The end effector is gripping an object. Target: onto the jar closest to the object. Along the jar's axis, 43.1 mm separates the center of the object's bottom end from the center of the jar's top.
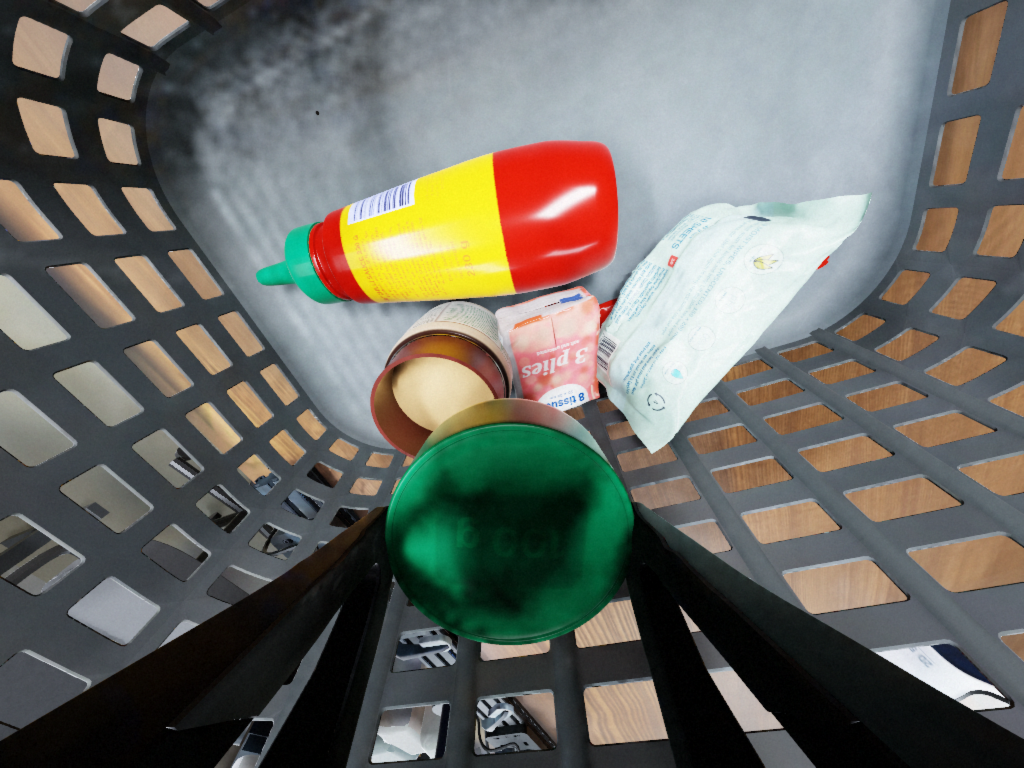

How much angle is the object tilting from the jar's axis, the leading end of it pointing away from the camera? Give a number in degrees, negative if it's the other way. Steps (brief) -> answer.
If it were straight, the object would be seen about 46° from end-on
It's seen about 30° from end-on
Its tail end leans 46 - 30 = 16° nearer to the camera, so its leading end points further from the camera
So: 16
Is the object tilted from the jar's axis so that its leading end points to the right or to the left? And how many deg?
2° right
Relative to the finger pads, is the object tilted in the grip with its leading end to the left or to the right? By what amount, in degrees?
0°
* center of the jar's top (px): [436, 414]
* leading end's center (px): [510, 495]
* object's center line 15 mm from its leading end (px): [510, 522]
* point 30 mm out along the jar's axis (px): [418, 458]
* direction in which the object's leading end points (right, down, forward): [0.00, -0.20, 0.98]
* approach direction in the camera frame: [0.02, -0.46, 0.89]
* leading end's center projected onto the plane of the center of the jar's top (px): [512, 422]
